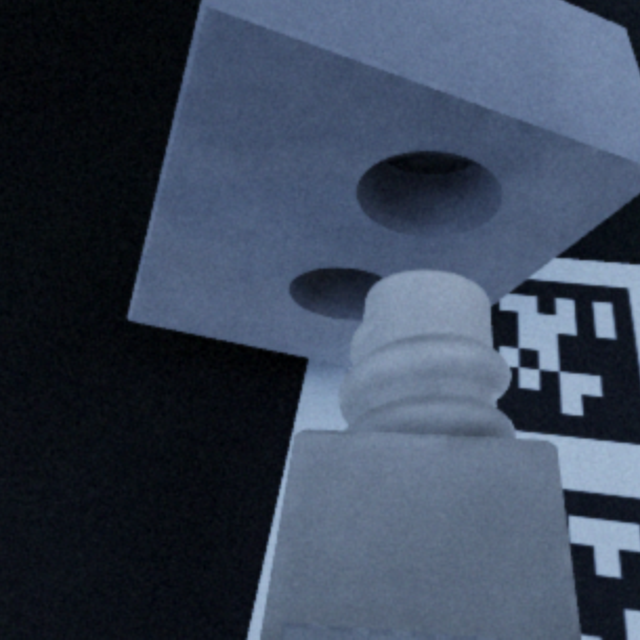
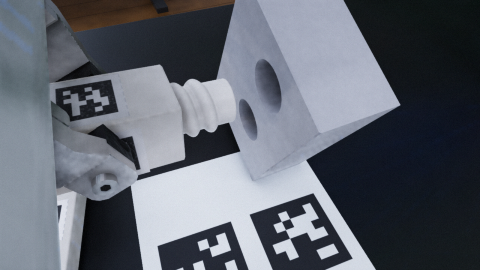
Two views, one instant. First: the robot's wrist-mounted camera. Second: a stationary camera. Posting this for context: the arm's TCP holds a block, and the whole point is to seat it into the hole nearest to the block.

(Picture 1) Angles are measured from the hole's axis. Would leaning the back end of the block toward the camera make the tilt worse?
Yes
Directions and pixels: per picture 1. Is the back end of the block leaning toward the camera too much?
Yes
